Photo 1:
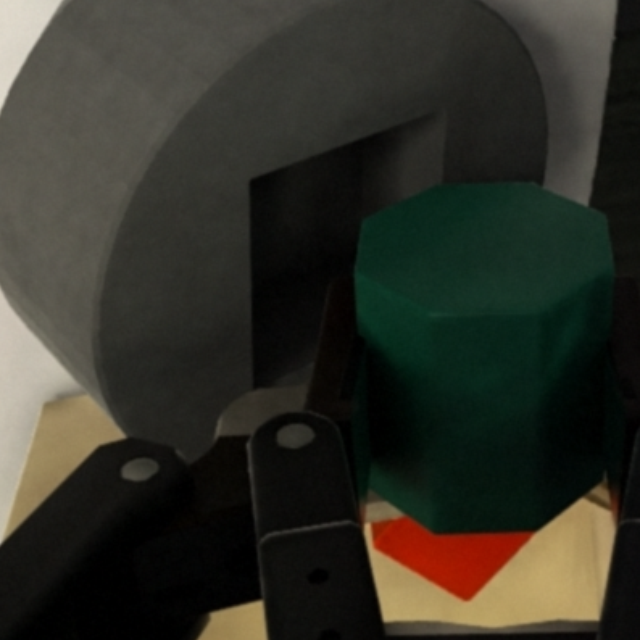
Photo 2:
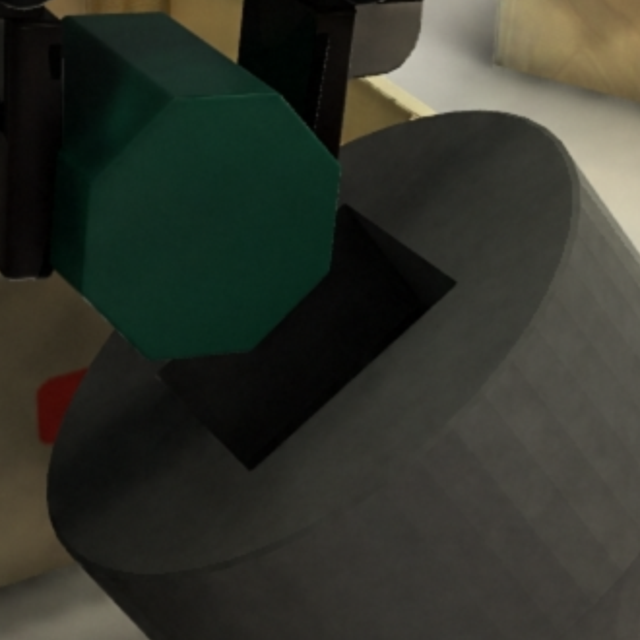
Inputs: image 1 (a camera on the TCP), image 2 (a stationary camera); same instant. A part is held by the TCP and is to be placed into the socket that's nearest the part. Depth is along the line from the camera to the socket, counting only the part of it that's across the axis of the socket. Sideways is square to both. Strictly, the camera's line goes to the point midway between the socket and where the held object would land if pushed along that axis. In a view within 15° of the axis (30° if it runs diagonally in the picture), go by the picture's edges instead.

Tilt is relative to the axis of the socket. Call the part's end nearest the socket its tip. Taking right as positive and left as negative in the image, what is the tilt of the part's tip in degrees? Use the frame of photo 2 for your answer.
3°
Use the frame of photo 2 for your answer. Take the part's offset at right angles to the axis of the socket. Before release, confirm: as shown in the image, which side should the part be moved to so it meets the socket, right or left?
Right
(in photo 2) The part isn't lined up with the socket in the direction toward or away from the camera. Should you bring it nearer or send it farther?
Nearer
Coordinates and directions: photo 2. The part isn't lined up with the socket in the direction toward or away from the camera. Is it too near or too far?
Too far
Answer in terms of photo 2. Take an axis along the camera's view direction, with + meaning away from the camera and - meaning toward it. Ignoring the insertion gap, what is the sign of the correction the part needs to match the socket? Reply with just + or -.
-
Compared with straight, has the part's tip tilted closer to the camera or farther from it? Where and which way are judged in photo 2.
Farther from the camera.
